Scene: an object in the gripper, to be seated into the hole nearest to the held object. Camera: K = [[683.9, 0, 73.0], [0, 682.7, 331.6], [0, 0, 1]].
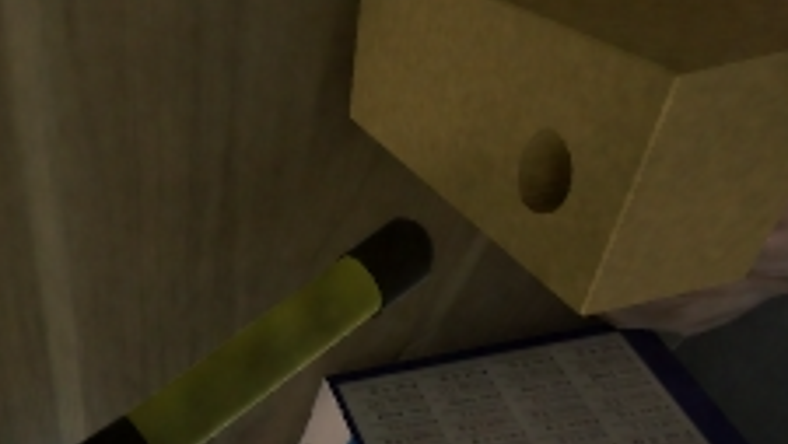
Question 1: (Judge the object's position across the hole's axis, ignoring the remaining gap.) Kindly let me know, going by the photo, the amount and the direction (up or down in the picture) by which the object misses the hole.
Down, 7.0 mm
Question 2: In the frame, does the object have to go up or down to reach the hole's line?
It has to go up in the frame.
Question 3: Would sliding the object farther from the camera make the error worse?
No
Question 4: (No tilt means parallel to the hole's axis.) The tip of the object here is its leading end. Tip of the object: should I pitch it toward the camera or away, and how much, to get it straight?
Toward, 11°
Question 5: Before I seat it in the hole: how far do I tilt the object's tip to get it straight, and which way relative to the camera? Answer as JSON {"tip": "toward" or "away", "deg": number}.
{"tip": "toward", "deg": 11}
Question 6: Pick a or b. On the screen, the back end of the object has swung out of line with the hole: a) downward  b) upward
a
